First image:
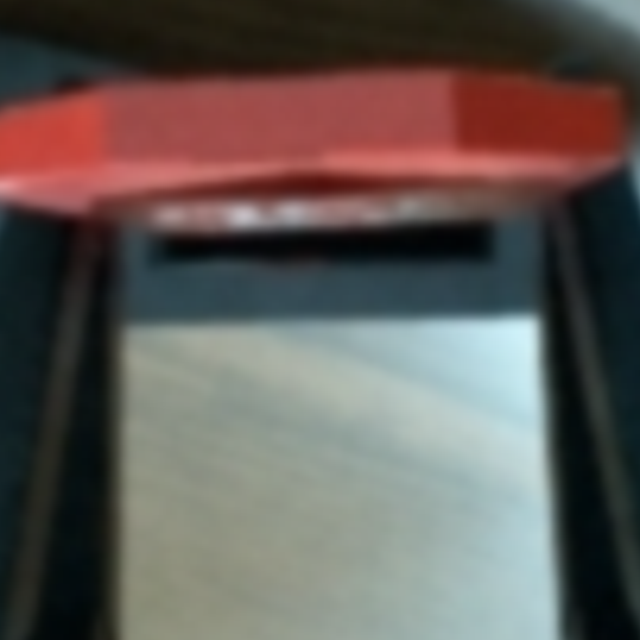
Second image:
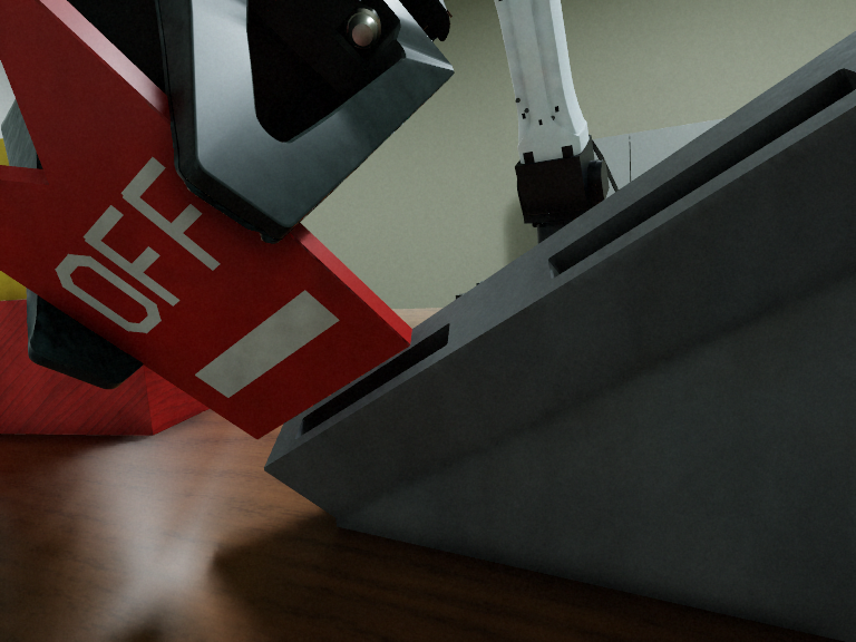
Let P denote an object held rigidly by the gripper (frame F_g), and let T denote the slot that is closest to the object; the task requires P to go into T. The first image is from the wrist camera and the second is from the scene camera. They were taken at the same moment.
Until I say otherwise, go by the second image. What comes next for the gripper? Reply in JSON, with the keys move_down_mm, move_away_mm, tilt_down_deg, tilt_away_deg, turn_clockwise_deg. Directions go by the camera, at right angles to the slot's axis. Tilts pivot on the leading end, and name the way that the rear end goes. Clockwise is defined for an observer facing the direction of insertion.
{"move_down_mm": -5.1, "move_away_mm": 1.6, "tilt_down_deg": 0, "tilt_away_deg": 4, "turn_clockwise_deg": 2}
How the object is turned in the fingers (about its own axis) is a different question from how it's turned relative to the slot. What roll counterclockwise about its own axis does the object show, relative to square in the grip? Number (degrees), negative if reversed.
+0.7
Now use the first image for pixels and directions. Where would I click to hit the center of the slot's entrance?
(321, 240)
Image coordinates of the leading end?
(342, 205)
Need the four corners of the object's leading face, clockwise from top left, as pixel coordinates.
(168, 193), (514, 177), (516, 216), (169, 232)
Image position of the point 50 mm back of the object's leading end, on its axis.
(321, 176)
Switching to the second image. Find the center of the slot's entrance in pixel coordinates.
(366, 385)
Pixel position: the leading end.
(329, 388)
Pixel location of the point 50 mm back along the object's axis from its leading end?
(97, 207)
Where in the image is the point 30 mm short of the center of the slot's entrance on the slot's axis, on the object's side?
(252, 291)
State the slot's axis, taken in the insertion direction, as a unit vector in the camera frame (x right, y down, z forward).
[0.67, 0.64, 0.38]
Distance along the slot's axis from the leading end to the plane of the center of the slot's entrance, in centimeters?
0.64 cm
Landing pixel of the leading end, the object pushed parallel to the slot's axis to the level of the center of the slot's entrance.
(352, 407)
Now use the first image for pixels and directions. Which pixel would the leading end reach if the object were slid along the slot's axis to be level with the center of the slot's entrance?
(342, 205)
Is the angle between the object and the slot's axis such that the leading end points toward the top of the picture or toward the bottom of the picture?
down
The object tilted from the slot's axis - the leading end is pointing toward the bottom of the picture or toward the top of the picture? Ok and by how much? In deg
down, 3.0°
